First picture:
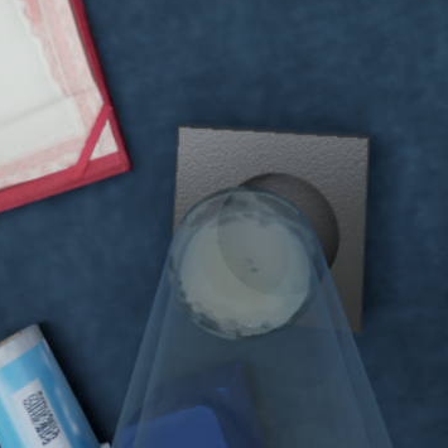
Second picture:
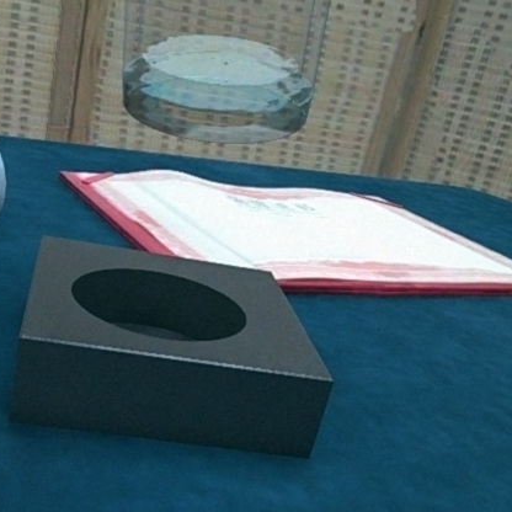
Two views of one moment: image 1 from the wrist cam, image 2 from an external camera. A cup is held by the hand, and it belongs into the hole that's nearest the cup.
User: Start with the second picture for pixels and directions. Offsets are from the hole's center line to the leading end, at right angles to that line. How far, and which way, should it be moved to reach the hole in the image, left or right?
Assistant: 5 mm left

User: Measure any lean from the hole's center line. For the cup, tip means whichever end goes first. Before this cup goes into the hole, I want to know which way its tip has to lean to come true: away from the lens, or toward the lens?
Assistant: Toward the lens

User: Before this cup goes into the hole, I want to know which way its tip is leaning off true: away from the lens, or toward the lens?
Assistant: Away from the lens

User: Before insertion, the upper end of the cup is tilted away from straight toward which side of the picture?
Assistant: Left

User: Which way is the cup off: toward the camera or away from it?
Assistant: Away from the camera, 6 mm.

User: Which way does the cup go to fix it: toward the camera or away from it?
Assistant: Toward the camera, 6 mm.

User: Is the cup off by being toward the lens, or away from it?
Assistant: Away from the lens, 6 mm.
